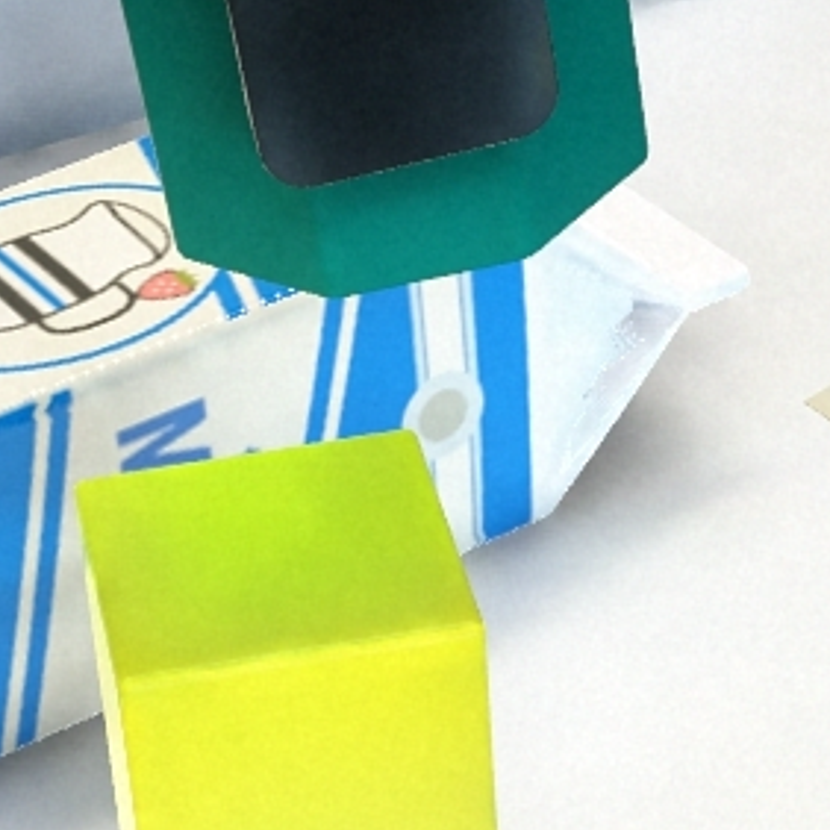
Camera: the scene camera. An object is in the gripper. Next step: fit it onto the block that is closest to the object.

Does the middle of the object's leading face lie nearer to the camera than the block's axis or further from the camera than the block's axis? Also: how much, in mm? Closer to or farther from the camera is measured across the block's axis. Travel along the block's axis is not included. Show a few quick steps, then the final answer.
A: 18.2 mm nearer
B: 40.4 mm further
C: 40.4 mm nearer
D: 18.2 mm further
Lower end at [402, 163], block at [272, 548]
Gap along the axis ≈ 23.8 mm
Pushed straight on, it lands at [420, 411]
Its miss has a component of 124.6 px further from the camera
Scale that way ≈ 6.83 px/mm
Offset = 124.6 / 6.83 = 18.2 mm
=> D
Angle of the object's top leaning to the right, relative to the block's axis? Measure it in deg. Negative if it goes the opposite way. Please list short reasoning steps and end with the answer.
Lower end at [402, 163]
10 mm back along its center line: [383, 54]
If it were straight, that would be at [394, 52]
The difference has a component of 11.9 px to the left
At about 12.7 px/mm, that's 11.9 / 12.7 = 0.9 mm
Its top leans asin(0.9 / 10) = 5° that way, so its lower end points to the right
=> -5
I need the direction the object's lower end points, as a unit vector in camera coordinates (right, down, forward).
[0.16, 0.78, 0.61]
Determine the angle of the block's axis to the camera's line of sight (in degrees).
55 degrees
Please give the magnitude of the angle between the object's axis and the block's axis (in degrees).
5 degrees
